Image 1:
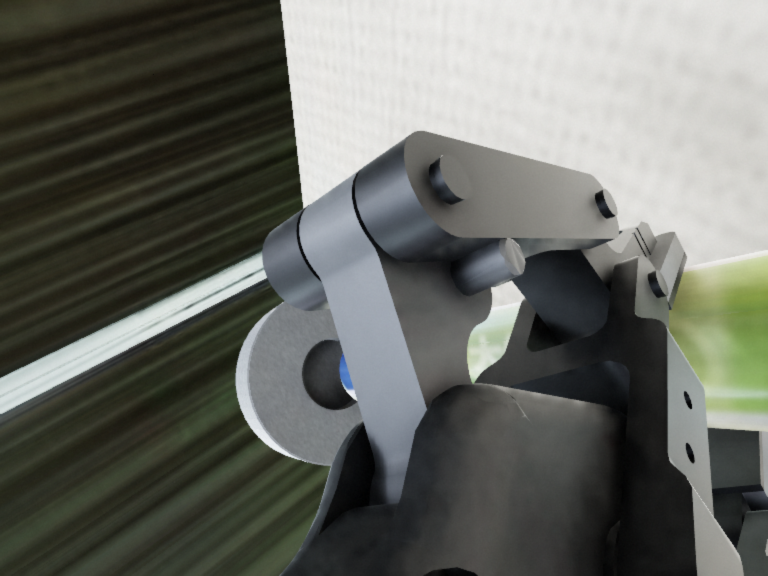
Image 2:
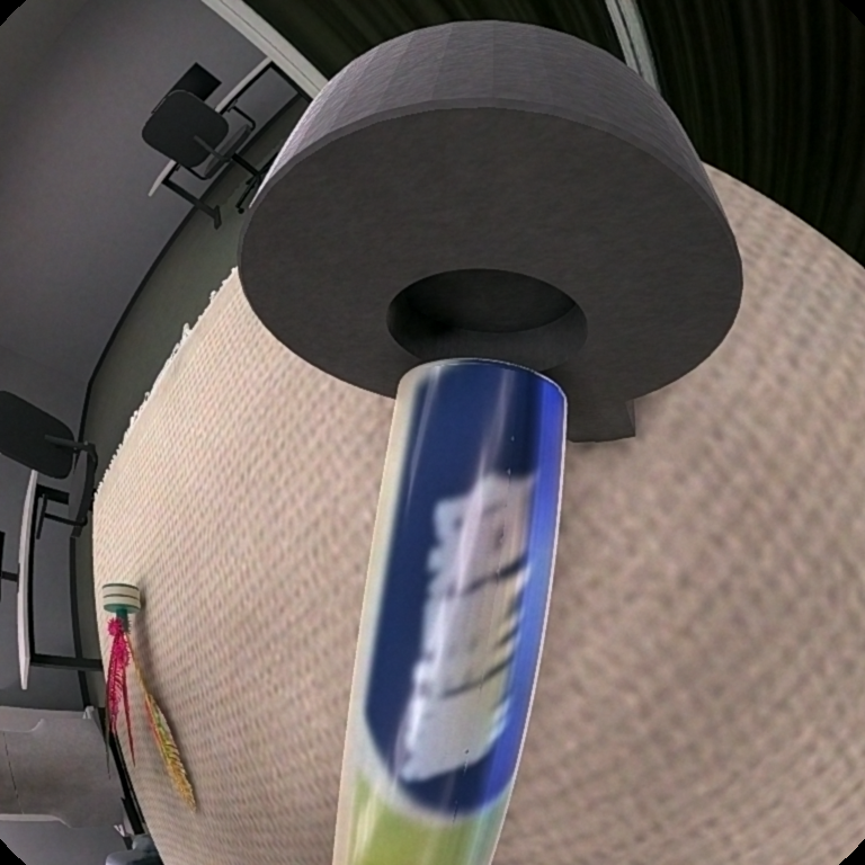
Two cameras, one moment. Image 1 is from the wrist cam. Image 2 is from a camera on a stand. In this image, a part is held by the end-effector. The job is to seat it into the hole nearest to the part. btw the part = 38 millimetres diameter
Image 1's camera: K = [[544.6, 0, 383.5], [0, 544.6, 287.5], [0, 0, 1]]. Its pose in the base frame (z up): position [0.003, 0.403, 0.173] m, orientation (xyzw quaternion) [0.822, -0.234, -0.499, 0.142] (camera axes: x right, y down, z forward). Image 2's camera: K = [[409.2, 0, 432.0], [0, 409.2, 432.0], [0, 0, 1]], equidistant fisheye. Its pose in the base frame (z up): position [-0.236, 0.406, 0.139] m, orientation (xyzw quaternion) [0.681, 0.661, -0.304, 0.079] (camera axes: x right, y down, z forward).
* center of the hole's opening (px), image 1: x=336, y=373
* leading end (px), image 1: x=370, y=369
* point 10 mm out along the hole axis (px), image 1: x=343, y=372
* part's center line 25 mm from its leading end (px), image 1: x=391, y=367
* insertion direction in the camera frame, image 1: [-0.42, 0.19, 0.89]
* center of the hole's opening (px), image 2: x=486, y=333
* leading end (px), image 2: x=483, y=392
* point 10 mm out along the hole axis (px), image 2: x=483, y=380
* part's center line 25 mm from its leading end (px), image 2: x=470, y=502
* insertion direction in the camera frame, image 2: [0.11, -0.95, 0.28]
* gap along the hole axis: 5.0 mm
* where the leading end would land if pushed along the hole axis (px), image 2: x=484, y=372
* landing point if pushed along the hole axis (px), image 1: x=367, y=369

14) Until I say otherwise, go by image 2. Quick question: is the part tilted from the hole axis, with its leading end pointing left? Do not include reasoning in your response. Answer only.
no

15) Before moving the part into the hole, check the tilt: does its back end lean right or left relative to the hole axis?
left

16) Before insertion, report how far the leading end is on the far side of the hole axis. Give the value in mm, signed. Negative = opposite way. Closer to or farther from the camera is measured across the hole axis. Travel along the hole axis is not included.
18.0

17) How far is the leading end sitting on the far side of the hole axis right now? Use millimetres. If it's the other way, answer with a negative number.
18.0

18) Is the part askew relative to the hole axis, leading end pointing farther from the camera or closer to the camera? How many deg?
0.8 degrees closer
